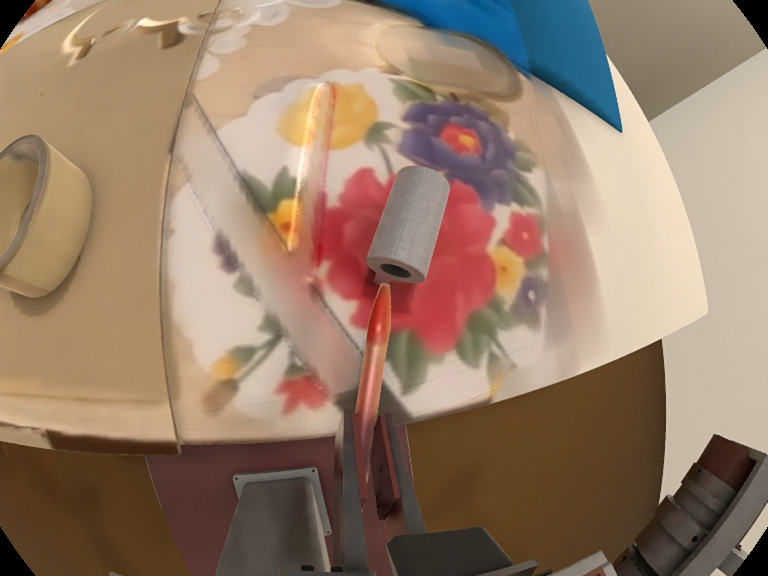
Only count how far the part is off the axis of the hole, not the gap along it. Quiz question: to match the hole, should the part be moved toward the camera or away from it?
Toward it
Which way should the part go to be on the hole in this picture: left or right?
right
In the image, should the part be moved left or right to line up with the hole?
Right
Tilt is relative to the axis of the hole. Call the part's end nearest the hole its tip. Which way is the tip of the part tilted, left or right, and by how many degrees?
Left, 9 degrees
